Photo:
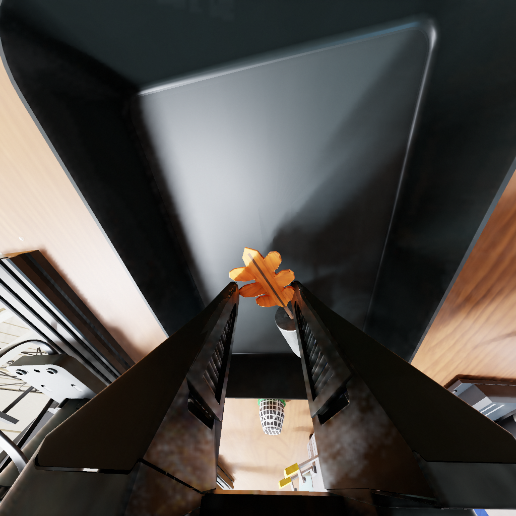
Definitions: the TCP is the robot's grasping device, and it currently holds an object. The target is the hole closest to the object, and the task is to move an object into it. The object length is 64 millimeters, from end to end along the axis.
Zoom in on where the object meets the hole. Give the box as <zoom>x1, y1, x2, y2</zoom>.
<zoom>230, 250, 330, 350</zoom>
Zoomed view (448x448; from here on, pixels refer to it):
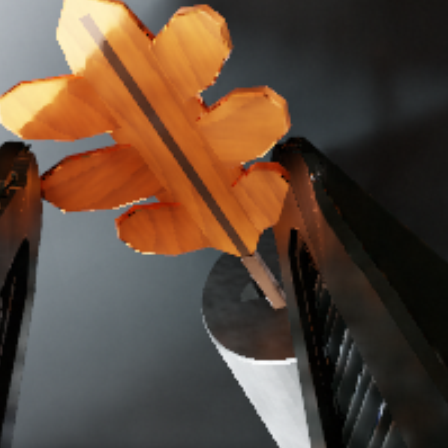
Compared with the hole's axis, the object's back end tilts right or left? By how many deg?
left, 4°
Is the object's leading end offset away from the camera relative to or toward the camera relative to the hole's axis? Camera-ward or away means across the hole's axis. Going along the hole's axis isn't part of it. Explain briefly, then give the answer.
Leading end at (281, 303), hole at (280, 282)
Gap along the axis ≈ 0.8 mm
Pushed straight in, it lands at (282, 306)
Its miss has a component of 22.0 px toward the camera
Scale that way ≈ 4.78 px/mm
Offset = 22.0 / 4.78 = 4.6 mm
So: toward
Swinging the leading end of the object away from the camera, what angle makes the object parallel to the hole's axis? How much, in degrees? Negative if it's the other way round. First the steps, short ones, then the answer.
Leading end at (281, 303)
50 mm back along its center line: (126, 75)
If it were straight, that would be at (146, 57)
The difference has a component of 5.1 px toward the camera
At about 3.16 px/mm, that's 5.1 / 3.16 = 1.6 mm
Its back end leans asin(1.6 / 50) = 2° that way, so its leading end points away from the camera
So: -2
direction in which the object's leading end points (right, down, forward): [0.50, 0.76, 0.40]
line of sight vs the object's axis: 41°
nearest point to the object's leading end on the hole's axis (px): (279, 279)
